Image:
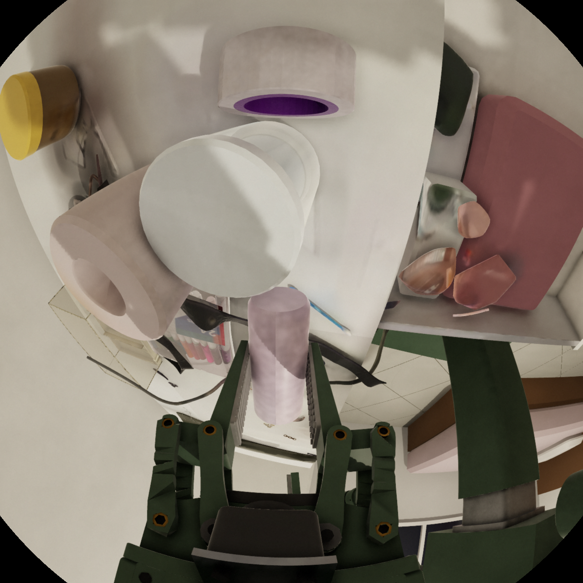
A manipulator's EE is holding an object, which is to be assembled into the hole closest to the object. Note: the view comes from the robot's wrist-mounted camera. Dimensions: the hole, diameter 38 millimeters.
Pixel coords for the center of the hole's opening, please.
(286, 107)
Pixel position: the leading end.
(279, 298)
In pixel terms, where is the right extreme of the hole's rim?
(328, 110)
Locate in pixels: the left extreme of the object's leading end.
(249, 297)
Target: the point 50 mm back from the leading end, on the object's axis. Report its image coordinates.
(278, 364)
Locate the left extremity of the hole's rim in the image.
(244, 107)
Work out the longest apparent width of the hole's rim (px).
85 px
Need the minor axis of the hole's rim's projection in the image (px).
18 px
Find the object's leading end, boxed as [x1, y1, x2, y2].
[249, 286, 308, 312]
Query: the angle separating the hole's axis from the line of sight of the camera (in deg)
77°
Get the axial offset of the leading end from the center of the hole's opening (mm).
101 mm
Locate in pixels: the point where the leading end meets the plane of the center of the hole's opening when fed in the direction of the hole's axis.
(284, 109)
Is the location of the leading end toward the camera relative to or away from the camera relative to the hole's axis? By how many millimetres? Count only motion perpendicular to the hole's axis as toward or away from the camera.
Away, 4 mm
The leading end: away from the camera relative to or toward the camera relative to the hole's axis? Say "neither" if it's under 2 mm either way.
Away
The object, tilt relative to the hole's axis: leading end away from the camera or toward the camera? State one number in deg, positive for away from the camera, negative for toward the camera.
+4
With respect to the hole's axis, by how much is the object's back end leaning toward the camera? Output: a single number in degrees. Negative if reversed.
+4
